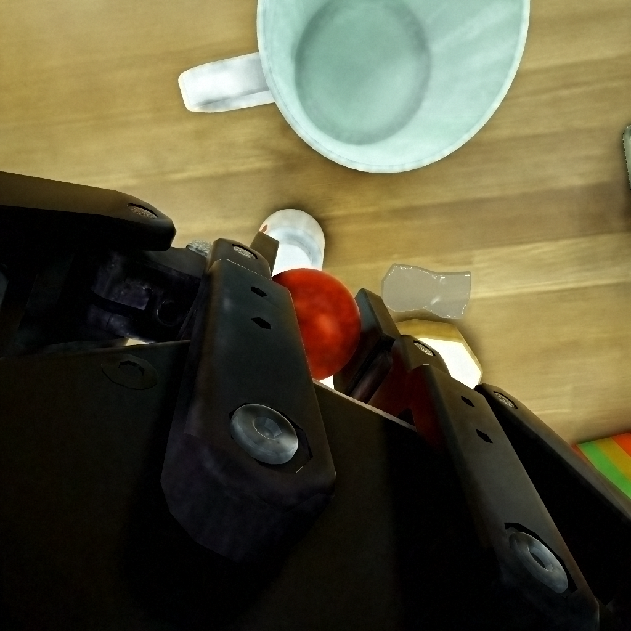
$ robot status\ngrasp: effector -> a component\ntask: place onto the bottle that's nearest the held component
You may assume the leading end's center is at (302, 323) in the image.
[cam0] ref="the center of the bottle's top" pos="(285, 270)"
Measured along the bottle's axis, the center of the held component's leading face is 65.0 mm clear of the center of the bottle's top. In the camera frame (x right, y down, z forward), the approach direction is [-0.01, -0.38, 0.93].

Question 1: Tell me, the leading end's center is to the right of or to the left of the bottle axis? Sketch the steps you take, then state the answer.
Leading end at (302, 323), bottle at (285, 270)
Gap along the axis ≈ 65.0 mm
Pushed straight on, it lands at (306, 259)
Its miss has a component of 19.2 px to the right
Scale that way ≈ 2.48 px/mm
Offset = 19.2 / 2.48 = 7.7 mm
Answer: Right

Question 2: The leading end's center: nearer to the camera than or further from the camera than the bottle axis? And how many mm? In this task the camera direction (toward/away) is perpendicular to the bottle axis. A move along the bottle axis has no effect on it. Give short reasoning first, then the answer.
Leading end at (302, 323), bottle at (285, 270)
Gap along the axis ≈ 65.0 mm
Pushed straight on, it lands at (306, 259)
Its miss has a component of 13.6 px nearer to the camera
Scale that way ≈ 2.4 px/mm
Offset = 13.6 / 2.4 = 5.7 mm
Answer: 5.7 mm nearer

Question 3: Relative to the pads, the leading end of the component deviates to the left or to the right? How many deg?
0°
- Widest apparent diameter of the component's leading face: 113 px
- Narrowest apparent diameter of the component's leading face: 107 px
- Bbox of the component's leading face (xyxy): [245, 267, 358, 375]
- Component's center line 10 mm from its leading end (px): (304, 336)
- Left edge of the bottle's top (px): (258, 266)
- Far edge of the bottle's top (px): (282, 295)
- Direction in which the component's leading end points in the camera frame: [-0.07, -0.30, 0.95]
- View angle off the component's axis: 18°
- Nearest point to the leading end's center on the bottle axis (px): (271, 338)
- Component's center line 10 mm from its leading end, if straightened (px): (302, 339)
